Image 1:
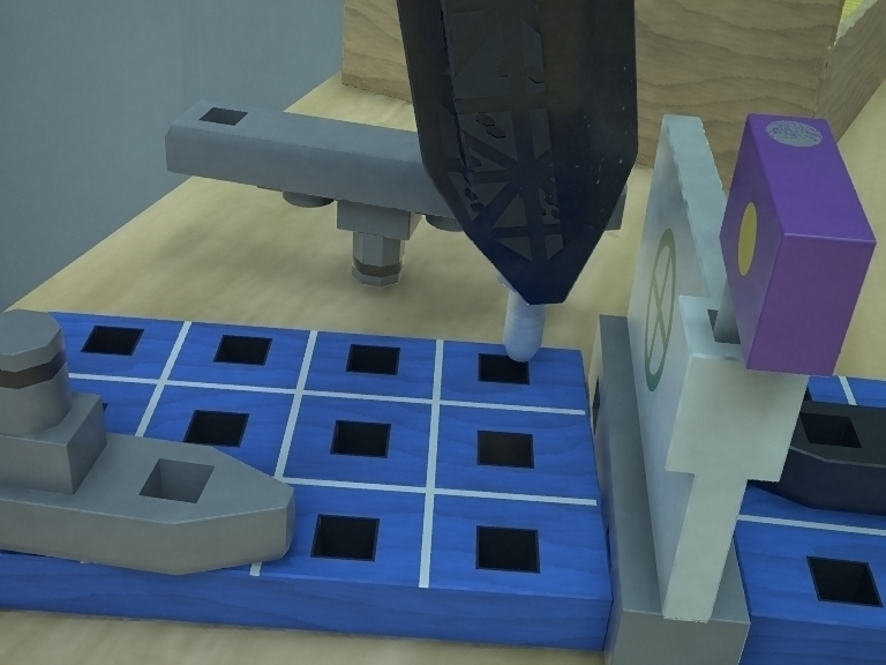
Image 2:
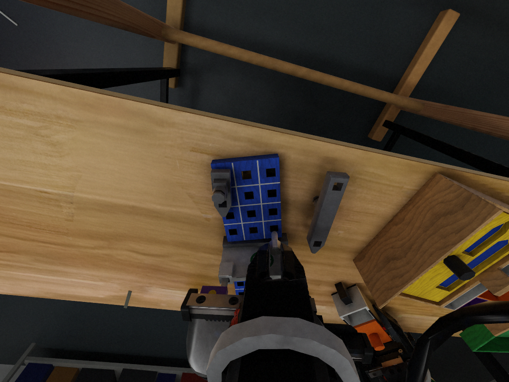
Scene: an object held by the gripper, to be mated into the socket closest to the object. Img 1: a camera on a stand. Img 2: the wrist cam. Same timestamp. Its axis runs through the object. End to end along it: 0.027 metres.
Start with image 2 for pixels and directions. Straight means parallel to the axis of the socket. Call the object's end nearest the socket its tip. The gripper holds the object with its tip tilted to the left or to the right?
The tip is tilted to the right.

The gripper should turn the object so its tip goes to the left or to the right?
So the tip goes to the left.

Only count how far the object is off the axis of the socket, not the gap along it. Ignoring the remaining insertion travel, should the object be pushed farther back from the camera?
No.

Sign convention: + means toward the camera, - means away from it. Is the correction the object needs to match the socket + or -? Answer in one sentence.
The correction is +.

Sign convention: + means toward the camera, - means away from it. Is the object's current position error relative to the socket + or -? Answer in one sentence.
The error is -.
